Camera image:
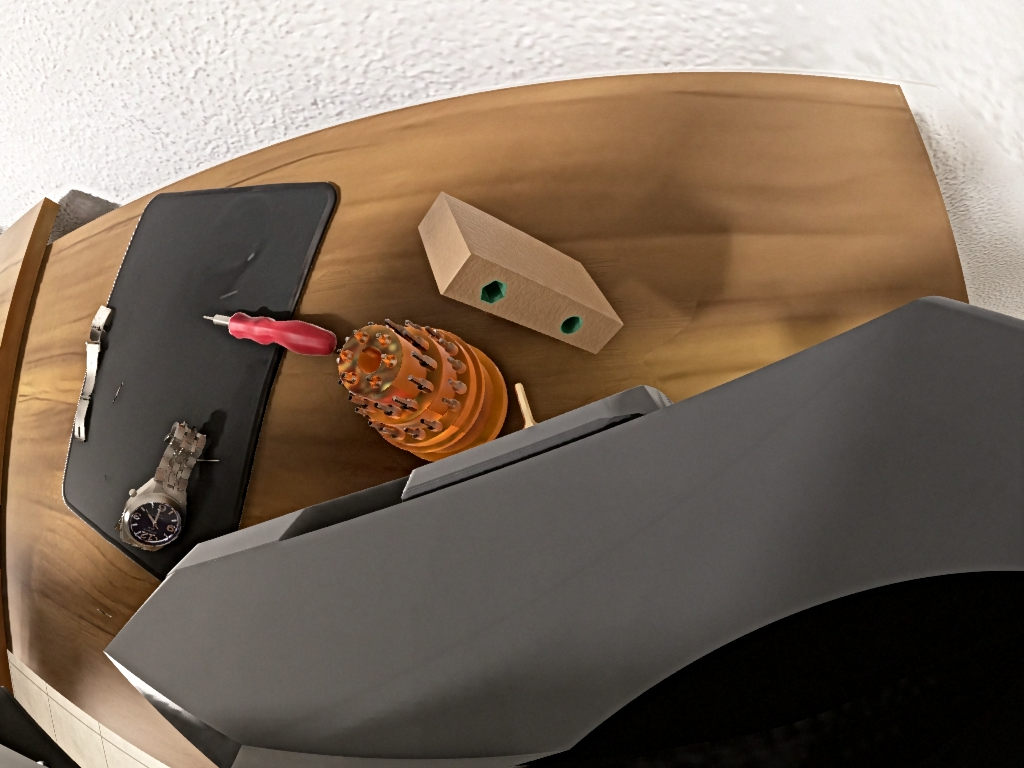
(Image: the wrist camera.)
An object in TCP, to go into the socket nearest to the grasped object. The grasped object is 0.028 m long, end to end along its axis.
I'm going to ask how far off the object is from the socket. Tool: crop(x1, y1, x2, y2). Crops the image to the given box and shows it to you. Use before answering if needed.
crop(400, 210, 620, 430)
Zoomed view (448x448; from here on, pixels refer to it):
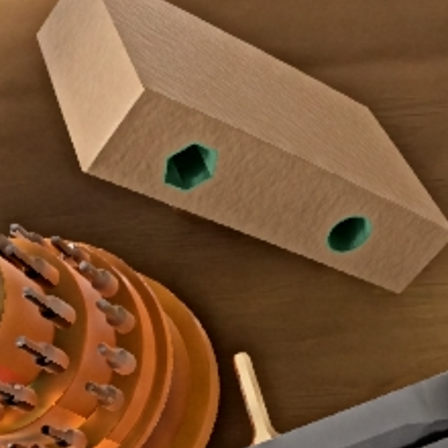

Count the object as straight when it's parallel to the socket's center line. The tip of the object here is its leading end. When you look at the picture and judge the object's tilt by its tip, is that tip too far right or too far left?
The tip is too far right.

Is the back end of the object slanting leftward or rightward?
It slants leftward.

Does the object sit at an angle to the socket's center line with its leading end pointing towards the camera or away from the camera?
towards

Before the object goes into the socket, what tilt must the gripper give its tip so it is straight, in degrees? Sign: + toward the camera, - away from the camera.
-20.3°
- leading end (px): (239, 353)
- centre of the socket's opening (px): (190, 167)
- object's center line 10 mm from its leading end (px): (264, 434)
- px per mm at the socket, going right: 7.4
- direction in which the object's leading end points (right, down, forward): [-0.28, -0.91, 0.31]
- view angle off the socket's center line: 41.1°
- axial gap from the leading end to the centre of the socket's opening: 33.1 mm
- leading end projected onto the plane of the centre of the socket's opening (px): (163, 177)
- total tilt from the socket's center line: 21.3°
